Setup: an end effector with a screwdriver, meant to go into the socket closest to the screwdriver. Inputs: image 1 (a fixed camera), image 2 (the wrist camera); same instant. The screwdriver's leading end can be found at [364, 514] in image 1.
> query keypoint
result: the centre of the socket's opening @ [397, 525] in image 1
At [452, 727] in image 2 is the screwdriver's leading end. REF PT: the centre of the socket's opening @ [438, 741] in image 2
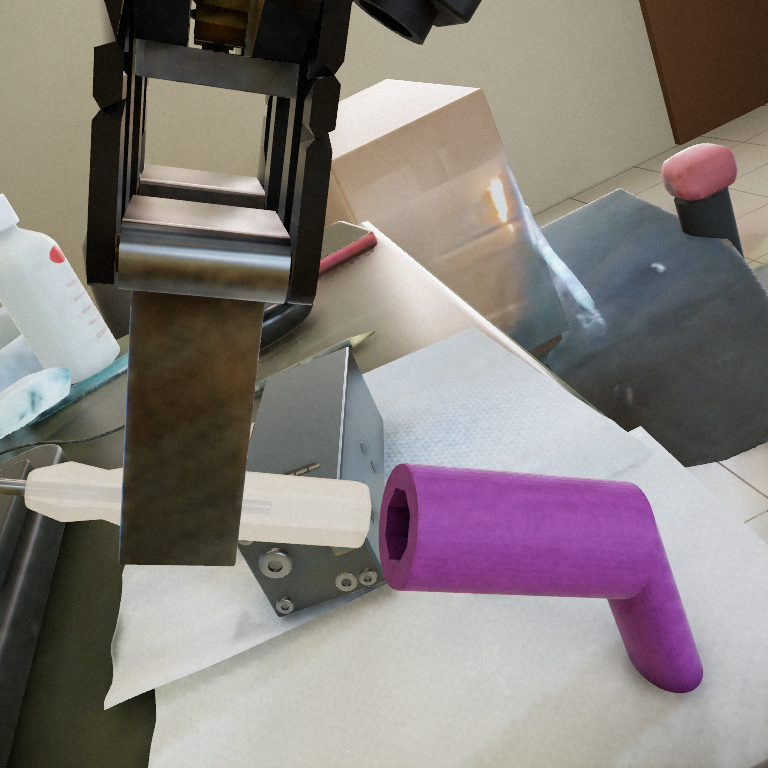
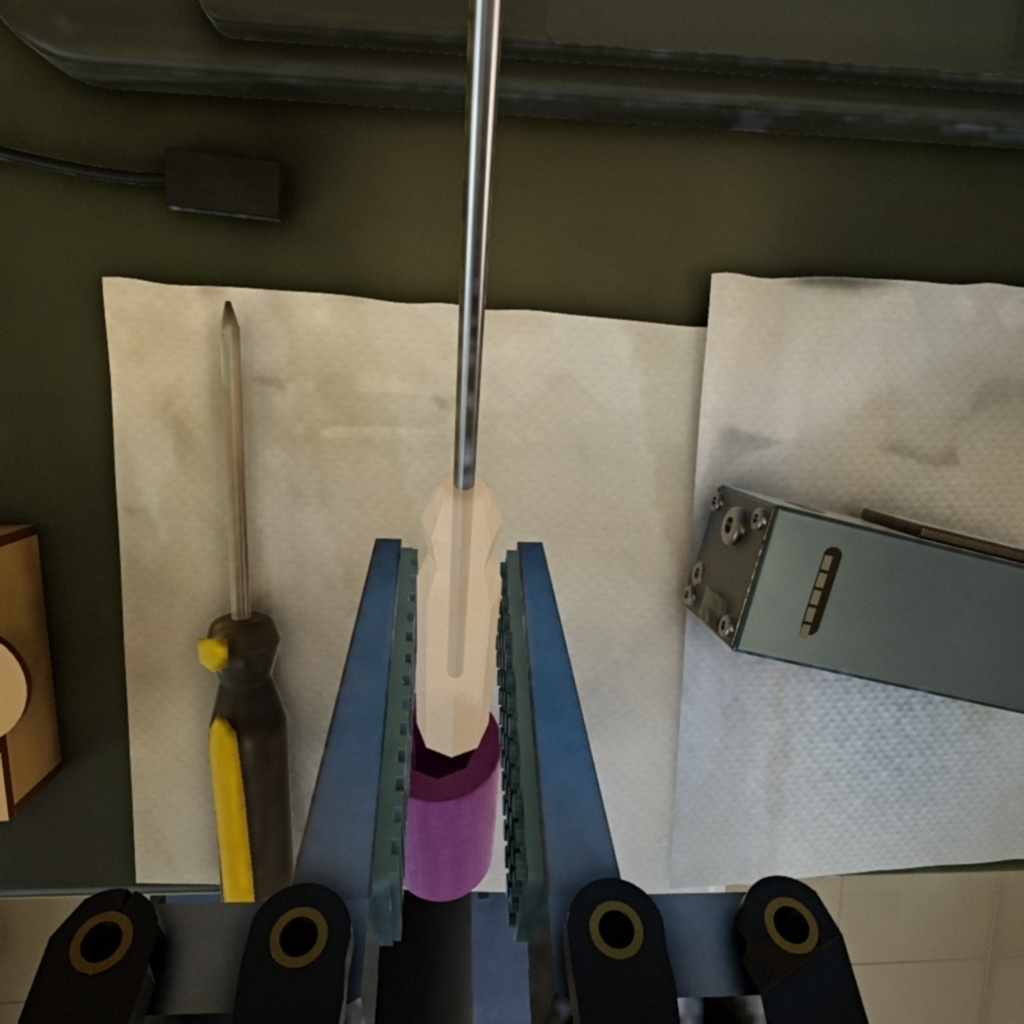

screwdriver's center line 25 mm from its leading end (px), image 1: [257, 506]
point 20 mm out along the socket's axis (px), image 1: [313, 520]
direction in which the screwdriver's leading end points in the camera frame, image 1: [0.96, 0.12, 0.26]
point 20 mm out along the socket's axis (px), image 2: [437, 694]
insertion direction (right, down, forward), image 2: [-0.05, 0.72, 0.69]
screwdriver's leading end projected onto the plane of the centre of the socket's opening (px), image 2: [452, 744]
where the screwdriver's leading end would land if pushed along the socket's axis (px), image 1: [394, 516]

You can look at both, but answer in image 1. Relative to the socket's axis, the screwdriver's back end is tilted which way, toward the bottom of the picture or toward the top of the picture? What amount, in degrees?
1° up

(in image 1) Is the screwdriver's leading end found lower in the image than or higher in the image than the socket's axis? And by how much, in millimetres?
2 mm higher

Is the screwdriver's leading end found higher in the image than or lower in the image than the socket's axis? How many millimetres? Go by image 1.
2 mm higher

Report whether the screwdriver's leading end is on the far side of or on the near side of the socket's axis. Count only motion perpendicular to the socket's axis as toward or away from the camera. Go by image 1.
far side

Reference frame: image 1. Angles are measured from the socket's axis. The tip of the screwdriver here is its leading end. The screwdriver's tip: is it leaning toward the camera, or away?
toward

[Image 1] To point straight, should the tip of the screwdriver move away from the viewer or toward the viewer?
away
